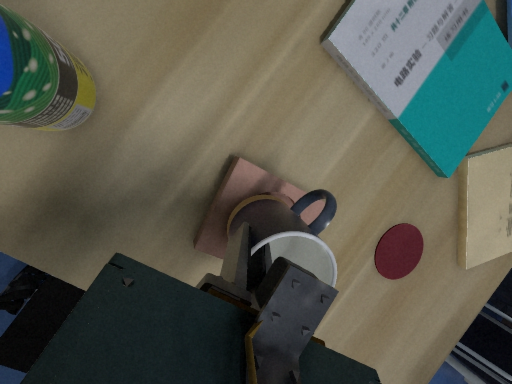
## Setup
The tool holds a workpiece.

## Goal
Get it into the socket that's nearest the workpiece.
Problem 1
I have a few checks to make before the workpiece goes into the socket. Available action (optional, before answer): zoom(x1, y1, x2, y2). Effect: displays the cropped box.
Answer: zoom(150, 150, 320, 320)
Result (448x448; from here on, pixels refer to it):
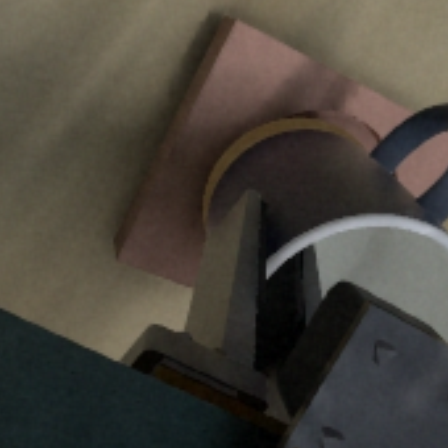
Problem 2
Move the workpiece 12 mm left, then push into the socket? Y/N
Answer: No. That move goes the wrong way. Swing the workpiece's back end 6.1° right and 3.8° up in the image, pivoting on its leading end. Shift the workpiece 12 mm right. Then slide it straight in.
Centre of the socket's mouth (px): [316, 197]
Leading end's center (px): [293, 205]
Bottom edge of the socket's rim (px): [315, 280]
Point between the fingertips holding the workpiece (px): [258, 233]
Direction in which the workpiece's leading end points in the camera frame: [-0.17, -0.25, 0.95]
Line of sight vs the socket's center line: 26.5°
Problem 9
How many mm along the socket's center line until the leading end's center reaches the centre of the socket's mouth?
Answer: Can't tell exactly at this size: roughly 0 to 27 mm. A closer look would help.
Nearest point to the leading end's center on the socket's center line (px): [321, 202]
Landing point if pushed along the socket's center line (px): [289, 200]
